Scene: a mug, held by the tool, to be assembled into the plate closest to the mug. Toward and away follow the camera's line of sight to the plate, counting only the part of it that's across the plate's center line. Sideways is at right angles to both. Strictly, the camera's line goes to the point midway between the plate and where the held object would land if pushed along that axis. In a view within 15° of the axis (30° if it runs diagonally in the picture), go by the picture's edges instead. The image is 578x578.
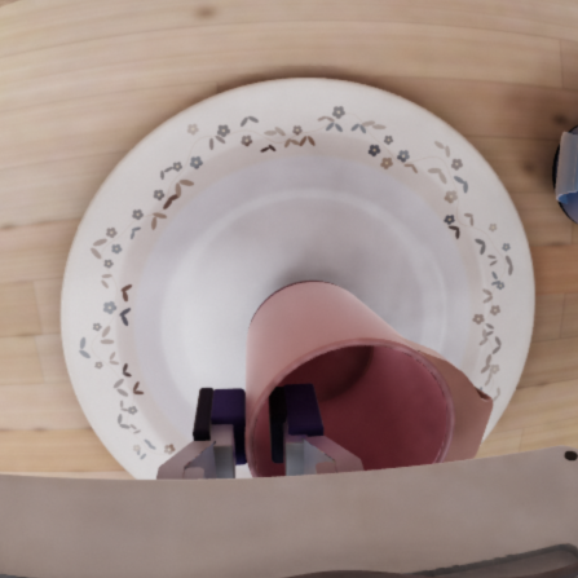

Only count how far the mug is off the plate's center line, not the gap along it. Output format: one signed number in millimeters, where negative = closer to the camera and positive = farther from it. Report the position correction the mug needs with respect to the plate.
2.9
